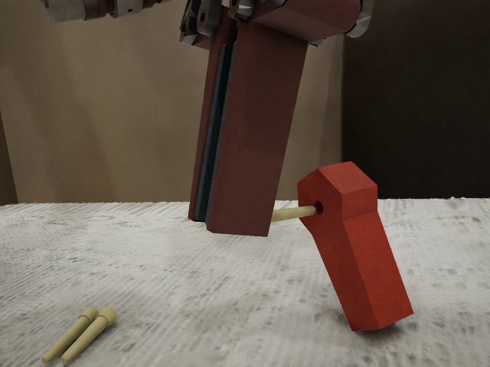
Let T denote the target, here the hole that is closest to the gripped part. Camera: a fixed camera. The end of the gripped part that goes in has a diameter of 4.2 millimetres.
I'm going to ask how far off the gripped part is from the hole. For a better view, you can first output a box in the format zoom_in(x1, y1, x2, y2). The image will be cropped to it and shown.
zoom_in(250, 170, 350, 270)
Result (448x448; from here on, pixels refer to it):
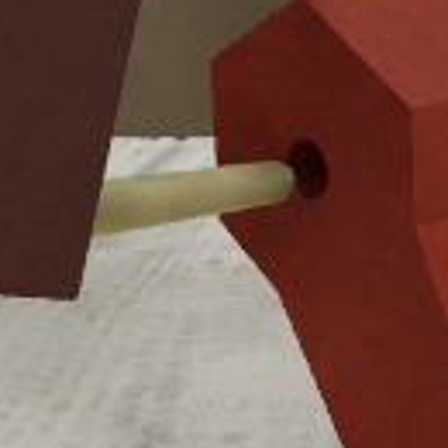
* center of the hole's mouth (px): (307, 168)
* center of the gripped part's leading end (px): (287, 179)
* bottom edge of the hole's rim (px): (315, 199)
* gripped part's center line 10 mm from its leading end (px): (181, 195)
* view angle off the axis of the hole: 53°
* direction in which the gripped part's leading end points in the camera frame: [0.92, -0.11, 0.39]
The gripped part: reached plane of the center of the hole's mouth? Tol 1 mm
yes
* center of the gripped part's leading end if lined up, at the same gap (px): (299, 170)
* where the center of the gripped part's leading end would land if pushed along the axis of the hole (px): (294, 177)
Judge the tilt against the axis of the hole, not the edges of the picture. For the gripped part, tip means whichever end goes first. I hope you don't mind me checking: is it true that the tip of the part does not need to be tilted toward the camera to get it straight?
Yes
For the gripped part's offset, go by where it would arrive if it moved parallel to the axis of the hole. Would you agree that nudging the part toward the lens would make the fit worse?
No
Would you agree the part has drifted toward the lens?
No
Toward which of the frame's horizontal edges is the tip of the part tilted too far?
Toward the bottom edge
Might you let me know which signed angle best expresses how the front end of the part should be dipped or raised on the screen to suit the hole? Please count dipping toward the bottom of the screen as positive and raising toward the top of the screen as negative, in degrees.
-5°
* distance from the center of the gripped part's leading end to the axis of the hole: 2.0 mm
